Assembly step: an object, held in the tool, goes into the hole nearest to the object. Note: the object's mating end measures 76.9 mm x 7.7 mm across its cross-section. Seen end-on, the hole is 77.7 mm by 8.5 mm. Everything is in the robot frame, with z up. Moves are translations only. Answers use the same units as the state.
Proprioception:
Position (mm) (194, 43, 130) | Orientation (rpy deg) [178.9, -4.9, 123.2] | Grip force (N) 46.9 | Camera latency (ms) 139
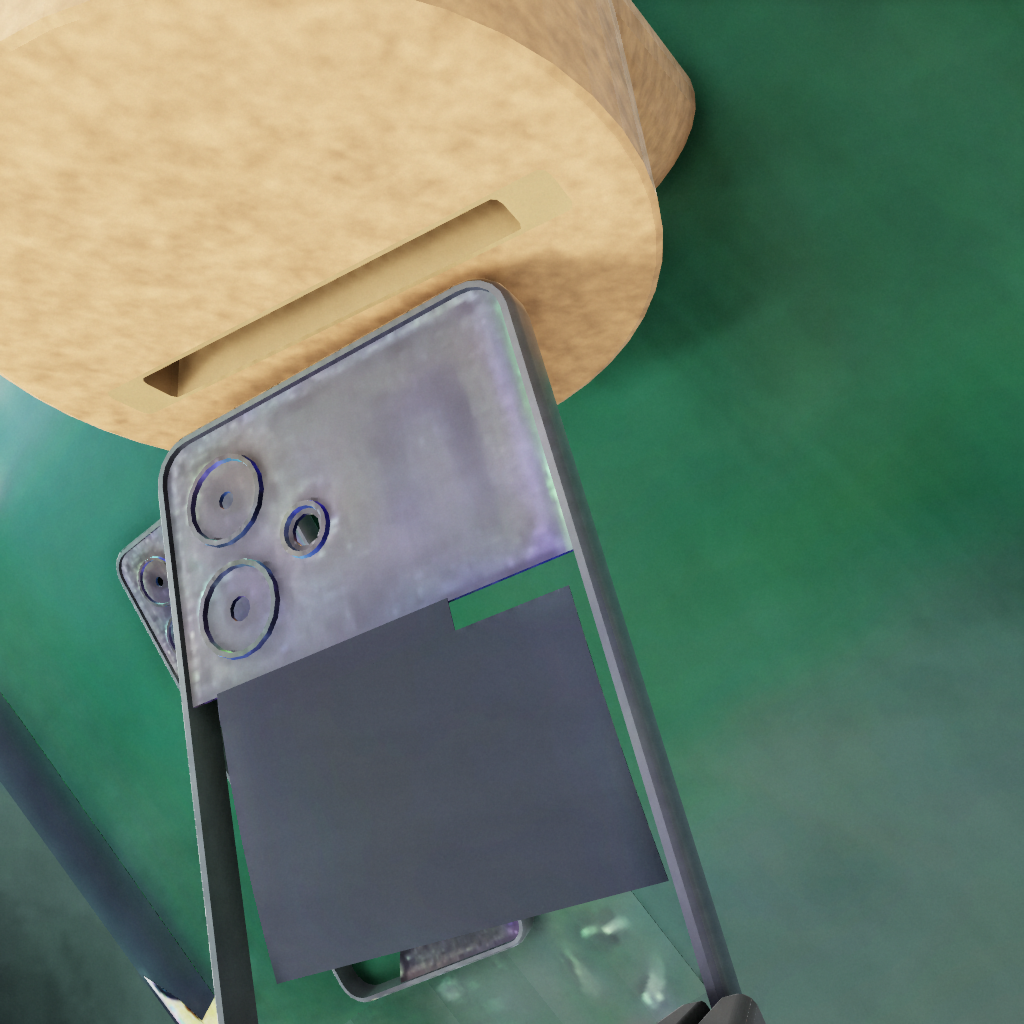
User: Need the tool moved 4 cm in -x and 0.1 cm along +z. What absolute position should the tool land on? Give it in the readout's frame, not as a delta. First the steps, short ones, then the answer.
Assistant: Now at (194, 43, 130)
Move by (-40, 0, 1)
x: 194 - 40 = 154
y: 43 + 0 = 43
z: 130 + 1 = 131
Answer: (154, 43, 131)
